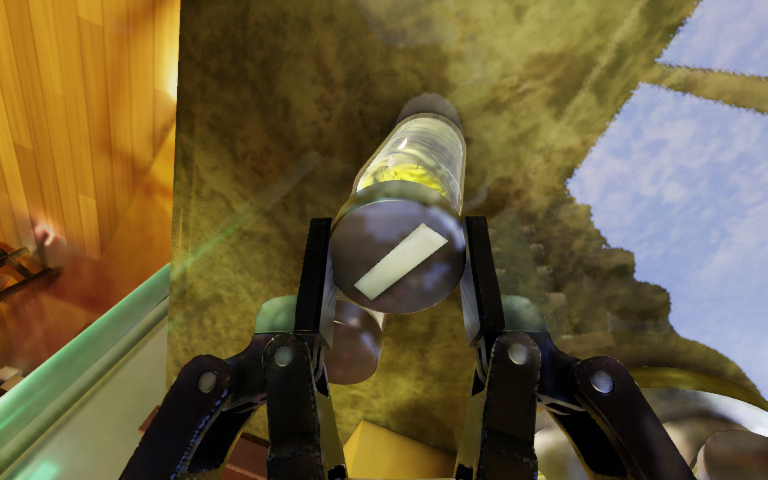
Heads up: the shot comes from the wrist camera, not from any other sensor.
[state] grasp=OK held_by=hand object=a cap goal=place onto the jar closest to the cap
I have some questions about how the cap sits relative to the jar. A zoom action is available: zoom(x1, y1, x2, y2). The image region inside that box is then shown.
zoom(280, 100, 530, 350)
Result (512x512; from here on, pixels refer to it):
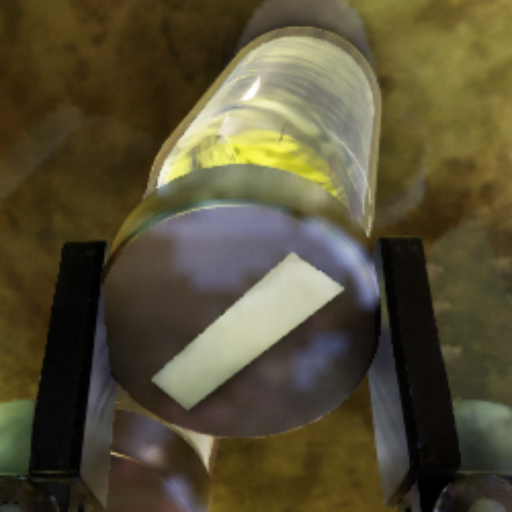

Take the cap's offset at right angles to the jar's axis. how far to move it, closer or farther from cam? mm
closer, 5.8 mm

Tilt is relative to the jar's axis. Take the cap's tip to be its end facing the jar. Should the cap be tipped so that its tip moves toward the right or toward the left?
Its tip should move toward the right.

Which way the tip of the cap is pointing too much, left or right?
It points too much to the left.

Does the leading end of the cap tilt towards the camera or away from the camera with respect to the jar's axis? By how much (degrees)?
1° away
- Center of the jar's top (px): [246, 244]
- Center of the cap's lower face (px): [241, 289]
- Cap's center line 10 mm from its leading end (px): [238, 321]
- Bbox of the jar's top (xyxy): [136, 135, 361, 338]
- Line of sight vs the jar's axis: 28°
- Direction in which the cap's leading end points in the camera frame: [0.07, -0.51, 0.86]
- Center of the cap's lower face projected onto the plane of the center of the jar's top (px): [245, 274]
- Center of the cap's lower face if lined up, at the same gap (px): [242, 258]
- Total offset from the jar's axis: 6.0 mm
